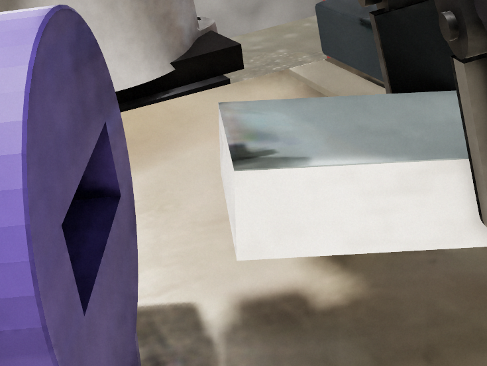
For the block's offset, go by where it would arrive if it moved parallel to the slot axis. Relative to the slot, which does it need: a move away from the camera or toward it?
away
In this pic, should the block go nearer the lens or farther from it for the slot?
Farther
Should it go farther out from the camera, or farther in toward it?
Farther out from the camera, 12.0 mm.
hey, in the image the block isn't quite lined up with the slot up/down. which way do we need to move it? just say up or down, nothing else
down
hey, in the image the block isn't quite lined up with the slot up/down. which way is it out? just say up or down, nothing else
up
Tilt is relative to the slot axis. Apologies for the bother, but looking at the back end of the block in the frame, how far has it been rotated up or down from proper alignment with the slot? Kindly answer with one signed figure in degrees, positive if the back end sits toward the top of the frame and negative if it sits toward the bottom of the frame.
-3°
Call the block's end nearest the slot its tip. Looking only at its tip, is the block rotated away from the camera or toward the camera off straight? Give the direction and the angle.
Toward the camera, 7°
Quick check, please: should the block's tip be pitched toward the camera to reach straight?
No
